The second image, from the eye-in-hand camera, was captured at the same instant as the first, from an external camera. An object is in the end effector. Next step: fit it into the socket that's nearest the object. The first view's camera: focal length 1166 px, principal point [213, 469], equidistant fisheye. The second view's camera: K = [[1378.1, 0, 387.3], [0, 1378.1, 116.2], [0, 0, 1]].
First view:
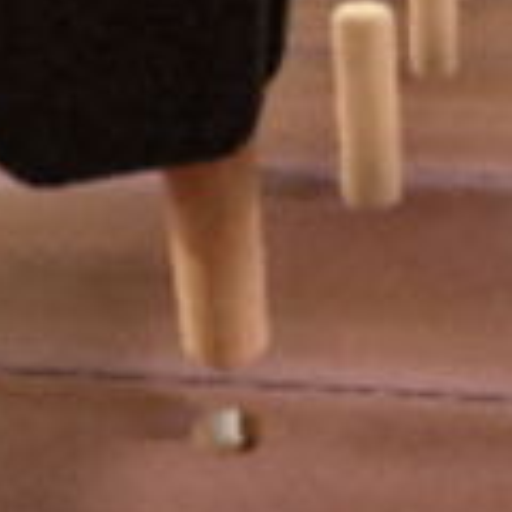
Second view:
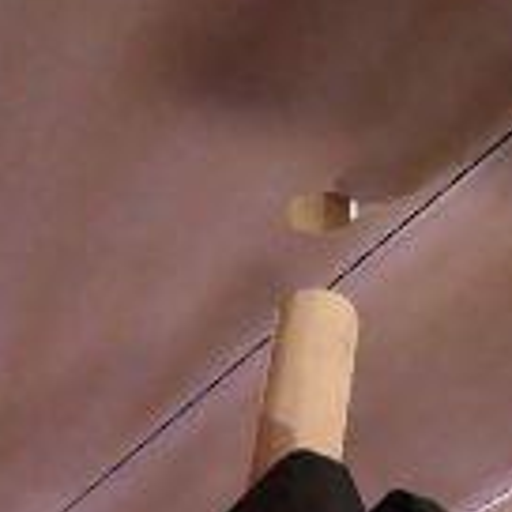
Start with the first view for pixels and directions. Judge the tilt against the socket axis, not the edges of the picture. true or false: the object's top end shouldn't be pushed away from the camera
false
